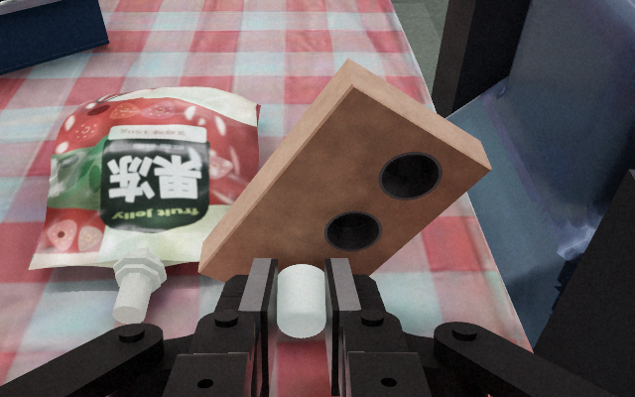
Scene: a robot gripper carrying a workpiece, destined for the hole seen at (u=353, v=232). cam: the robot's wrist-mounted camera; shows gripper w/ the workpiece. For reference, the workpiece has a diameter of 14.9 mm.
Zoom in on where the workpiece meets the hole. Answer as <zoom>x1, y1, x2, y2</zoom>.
<zoom>210, 140, 460, 390</zoom>
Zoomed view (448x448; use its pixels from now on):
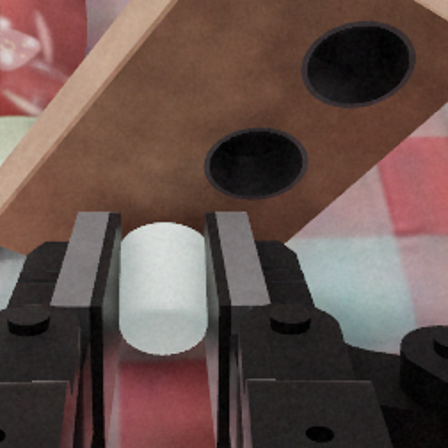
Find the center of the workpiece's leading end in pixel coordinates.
(164, 250)
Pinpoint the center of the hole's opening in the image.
(255, 165)
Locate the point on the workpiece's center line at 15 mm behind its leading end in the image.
(163, 327)
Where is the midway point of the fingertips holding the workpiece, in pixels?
(162, 286)
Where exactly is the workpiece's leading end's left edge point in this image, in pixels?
(119, 252)
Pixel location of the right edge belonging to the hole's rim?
(302, 162)
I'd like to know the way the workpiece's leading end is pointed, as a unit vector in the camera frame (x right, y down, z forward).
[-0.01, -0.68, 0.73]
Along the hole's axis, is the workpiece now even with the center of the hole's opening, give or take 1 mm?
no
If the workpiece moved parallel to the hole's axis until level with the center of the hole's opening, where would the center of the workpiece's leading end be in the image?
(163, 194)
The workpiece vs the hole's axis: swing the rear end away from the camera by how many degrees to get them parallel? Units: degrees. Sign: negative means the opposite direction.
-0.3
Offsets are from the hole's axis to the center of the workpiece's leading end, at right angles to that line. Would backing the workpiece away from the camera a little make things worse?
Yes
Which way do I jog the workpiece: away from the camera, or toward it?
toward
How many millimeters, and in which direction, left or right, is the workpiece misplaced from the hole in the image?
16.3 mm, left
